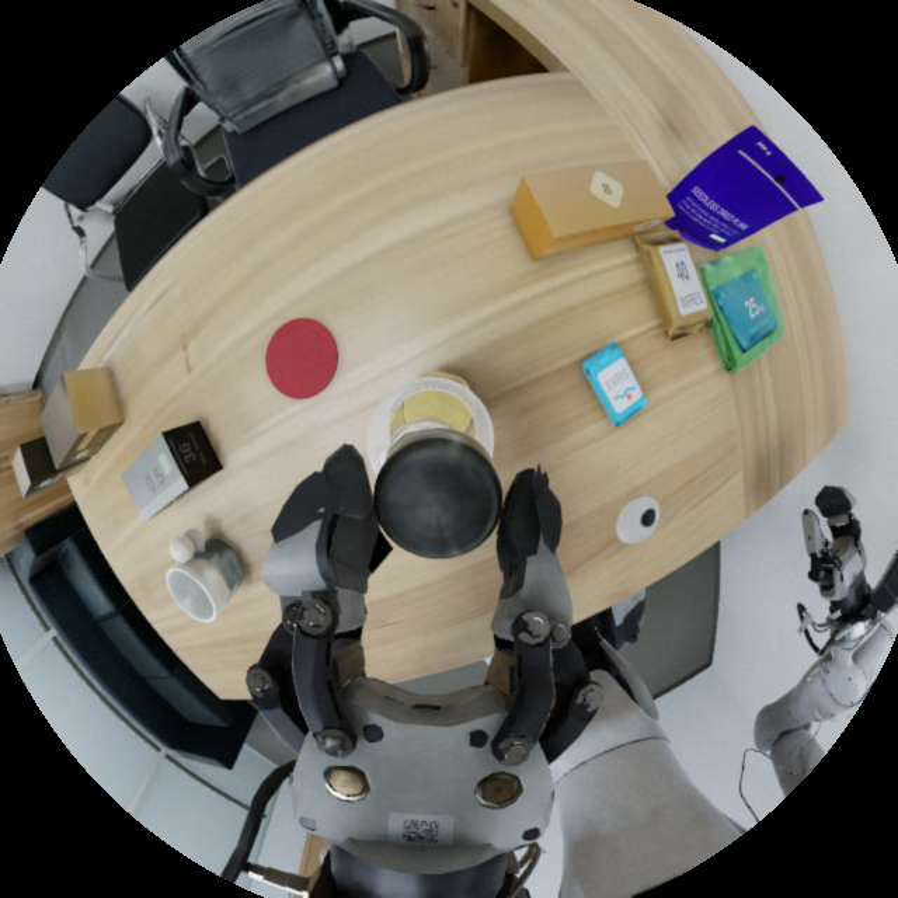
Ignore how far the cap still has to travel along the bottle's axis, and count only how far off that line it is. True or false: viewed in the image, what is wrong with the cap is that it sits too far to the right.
True
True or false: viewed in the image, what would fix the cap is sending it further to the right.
False
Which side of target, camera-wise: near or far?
Near.
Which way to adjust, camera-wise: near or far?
Far.
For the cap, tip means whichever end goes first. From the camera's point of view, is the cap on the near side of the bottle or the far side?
The near side.
